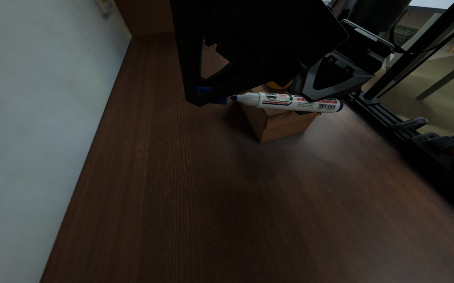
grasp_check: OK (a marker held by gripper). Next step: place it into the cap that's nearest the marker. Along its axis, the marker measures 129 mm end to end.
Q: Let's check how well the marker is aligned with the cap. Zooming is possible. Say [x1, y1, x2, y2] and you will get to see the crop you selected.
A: [190, 30, 290, 130]
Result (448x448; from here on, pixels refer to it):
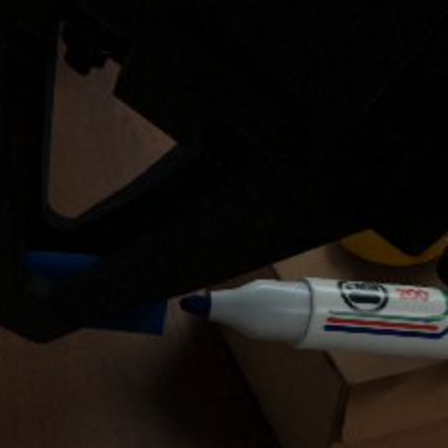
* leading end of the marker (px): (179, 303)
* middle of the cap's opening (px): (166, 299)
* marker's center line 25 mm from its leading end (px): (287, 312)
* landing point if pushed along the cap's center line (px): (166, 302)
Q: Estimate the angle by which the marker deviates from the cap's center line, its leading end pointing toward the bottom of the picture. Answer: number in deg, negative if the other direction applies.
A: 1
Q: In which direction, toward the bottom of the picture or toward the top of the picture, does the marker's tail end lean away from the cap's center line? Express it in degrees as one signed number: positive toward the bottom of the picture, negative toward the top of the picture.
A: -1
